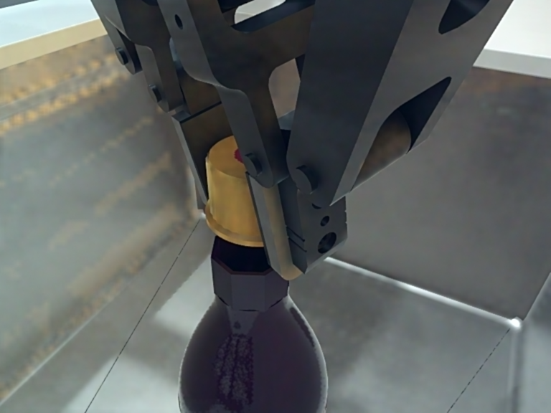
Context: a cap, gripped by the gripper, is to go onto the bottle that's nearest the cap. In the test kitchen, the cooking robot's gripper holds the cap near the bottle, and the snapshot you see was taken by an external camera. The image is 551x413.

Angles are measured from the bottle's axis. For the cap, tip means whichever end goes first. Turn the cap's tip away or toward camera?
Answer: away
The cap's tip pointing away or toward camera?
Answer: toward
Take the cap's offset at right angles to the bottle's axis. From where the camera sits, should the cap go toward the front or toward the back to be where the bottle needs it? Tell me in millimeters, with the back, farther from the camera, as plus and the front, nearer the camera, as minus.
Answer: -2.1 mm
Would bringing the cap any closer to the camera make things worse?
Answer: No
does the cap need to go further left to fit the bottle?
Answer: yes
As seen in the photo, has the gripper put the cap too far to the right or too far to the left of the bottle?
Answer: It has put it too far to the right.
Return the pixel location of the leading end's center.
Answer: (259, 211)
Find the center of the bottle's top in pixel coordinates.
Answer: (250, 247)
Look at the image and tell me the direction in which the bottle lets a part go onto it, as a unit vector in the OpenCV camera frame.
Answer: [-0.02, 0.80, 0.60]
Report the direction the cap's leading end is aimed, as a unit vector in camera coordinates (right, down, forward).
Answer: [-0.01, 0.82, 0.57]
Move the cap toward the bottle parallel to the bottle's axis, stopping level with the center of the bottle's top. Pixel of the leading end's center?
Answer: (260, 243)
